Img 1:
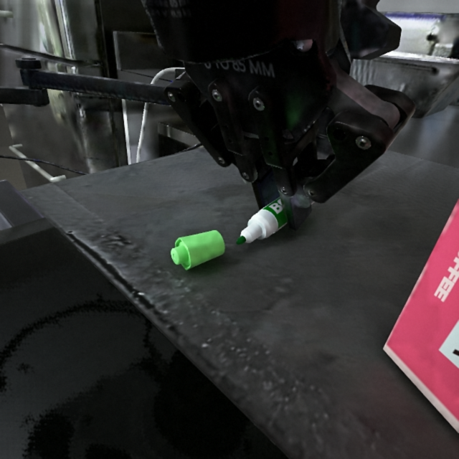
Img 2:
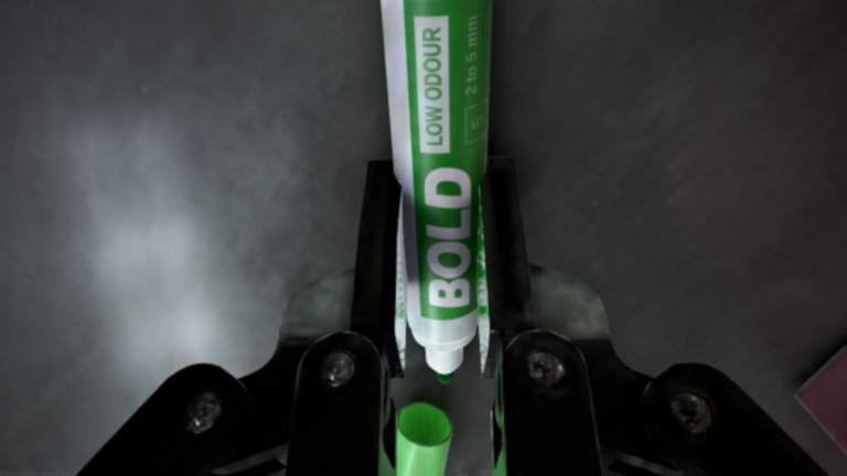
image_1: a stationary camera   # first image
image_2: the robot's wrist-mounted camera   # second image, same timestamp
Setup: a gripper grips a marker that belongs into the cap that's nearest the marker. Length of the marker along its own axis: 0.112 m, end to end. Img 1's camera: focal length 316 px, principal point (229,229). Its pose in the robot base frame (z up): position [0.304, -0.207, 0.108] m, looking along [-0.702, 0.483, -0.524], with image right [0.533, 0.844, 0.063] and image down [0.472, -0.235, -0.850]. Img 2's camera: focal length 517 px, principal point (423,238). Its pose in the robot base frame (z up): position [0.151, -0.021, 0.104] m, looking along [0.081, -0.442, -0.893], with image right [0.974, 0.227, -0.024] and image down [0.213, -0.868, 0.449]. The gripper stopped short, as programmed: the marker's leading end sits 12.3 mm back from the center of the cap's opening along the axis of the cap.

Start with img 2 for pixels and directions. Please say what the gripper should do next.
Swing the marker's tail end 11 deg right and 9 deg away from the camera, pivoting on its leading end. Shift the marker 2.3 mm left and 3.6 mm toward the camera. Then slide it straight in.
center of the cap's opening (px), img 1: (217,242)
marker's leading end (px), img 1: (237,243)
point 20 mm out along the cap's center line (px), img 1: (244,233)
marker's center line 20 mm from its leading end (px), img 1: (257,228)
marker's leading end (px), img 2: (445,382)
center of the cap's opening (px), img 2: (424,423)
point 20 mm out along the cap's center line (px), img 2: (439,365)
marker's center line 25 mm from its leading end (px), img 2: (443,309)
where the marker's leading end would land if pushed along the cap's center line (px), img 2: (435,416)
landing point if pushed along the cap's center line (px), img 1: (220,249)
